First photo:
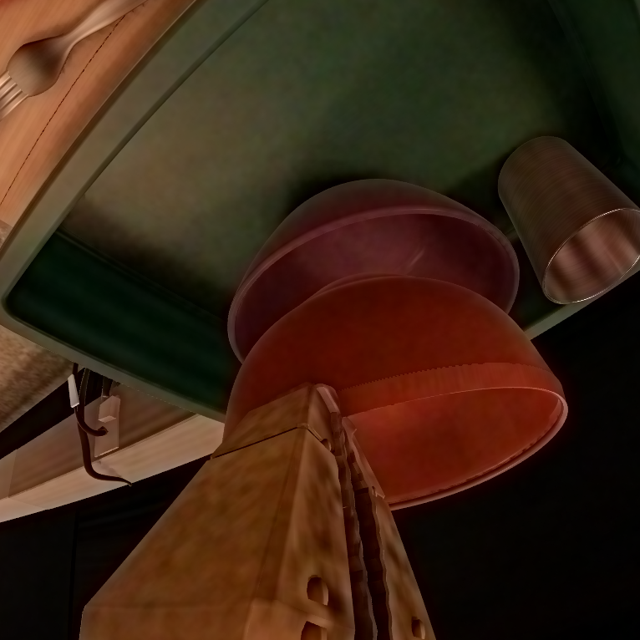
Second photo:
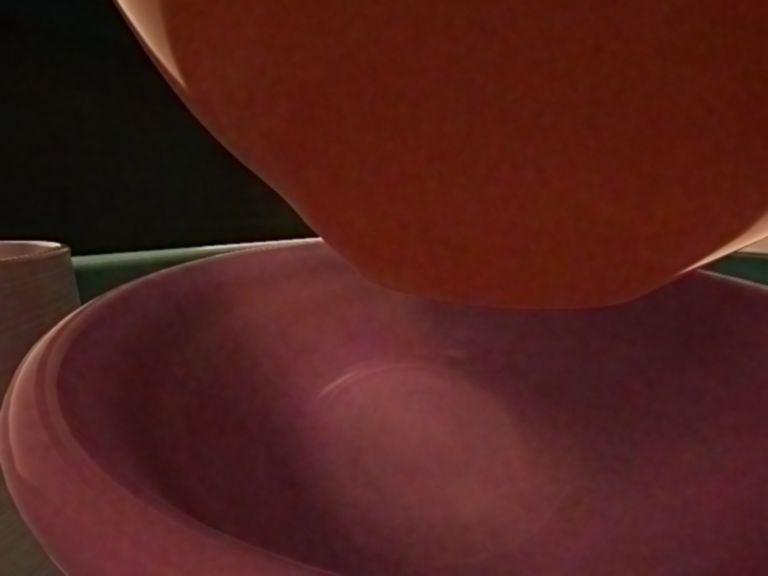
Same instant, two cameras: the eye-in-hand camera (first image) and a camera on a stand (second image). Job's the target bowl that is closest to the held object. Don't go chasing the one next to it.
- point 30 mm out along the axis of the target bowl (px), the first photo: (392, 375)
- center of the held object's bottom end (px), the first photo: (364, 314)
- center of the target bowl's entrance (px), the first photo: (380, 326)
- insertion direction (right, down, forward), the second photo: [0.00, 0.96, 0.29]
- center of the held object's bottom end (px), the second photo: (476, 266)
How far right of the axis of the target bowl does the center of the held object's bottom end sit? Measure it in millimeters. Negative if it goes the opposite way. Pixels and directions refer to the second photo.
13.6
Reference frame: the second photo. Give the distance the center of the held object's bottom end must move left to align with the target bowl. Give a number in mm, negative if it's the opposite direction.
13.6
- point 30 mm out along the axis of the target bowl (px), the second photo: (432, 158)
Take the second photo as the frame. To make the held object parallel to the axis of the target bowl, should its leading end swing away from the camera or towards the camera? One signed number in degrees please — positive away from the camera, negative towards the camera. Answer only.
1
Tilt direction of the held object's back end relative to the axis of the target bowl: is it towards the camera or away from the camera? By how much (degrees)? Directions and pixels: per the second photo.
away, 1 degree
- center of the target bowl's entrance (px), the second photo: (427, 263)
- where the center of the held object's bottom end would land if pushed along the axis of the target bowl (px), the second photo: (475, 274)
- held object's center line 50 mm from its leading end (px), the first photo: (385, 405)
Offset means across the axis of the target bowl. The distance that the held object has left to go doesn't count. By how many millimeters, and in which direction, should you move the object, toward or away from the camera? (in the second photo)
11.2 mm away from the camera
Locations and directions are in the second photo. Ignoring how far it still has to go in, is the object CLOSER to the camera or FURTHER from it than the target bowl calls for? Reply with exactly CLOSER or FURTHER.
CLOSER
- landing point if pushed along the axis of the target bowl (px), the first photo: (363, 311)
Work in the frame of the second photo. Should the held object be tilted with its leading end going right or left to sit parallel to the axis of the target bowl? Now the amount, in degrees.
0 degrees
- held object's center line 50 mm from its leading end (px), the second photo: (498, 29)
